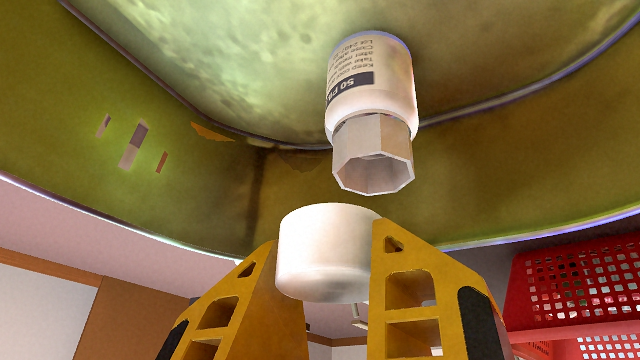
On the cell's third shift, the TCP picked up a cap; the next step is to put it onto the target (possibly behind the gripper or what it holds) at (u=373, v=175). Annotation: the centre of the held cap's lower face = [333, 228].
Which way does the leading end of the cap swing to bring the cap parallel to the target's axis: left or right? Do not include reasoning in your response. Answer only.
right
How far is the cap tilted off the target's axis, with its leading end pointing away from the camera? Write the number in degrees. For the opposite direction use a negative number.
1
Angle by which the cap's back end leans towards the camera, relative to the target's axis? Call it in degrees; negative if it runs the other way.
1
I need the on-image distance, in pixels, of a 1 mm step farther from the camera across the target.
1.5
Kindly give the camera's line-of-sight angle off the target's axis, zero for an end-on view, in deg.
57°
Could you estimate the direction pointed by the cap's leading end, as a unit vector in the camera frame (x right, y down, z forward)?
[0.02, -0.83, 0.55]
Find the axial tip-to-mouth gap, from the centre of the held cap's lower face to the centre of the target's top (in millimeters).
21.2 mm
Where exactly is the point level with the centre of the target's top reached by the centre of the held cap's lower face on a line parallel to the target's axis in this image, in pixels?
[335, 174]
